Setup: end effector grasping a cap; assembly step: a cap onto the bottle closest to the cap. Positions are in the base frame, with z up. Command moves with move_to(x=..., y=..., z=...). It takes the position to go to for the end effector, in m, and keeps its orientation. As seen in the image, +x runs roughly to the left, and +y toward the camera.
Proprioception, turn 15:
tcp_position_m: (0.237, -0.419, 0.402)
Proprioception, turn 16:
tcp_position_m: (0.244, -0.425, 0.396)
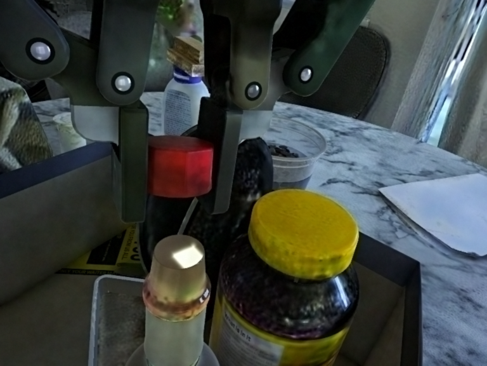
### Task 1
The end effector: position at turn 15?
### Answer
(0.237, -0.419, 0.402)
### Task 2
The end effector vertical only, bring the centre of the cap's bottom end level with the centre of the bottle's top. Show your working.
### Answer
Now at (0.244, -0.425, 0.396)
Move by (0.000, 0.000, -0.025)
x: 0.244 + 0.000 = 0.244
y: -0.425 + 0.000 = -0.425
z: 0.396 - 0.025 = 0.371
Answer: move_to(x=0.244, y=-0.425, z=0.371)
